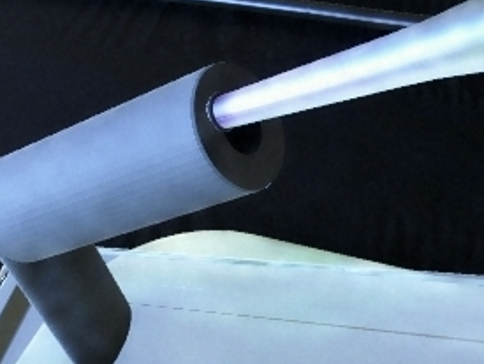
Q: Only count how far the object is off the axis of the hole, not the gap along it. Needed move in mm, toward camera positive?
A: -8.9 mm

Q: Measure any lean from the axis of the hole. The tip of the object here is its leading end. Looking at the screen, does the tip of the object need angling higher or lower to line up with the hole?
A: Lower

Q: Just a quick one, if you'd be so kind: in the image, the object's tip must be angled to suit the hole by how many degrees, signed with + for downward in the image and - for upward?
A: +4°

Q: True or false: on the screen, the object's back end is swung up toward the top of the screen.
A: False

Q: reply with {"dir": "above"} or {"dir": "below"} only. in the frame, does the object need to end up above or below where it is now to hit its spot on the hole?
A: {"dir": "below"}

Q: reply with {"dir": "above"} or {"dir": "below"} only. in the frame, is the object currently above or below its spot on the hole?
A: {"dir": "above"}

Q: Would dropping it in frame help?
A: Yes
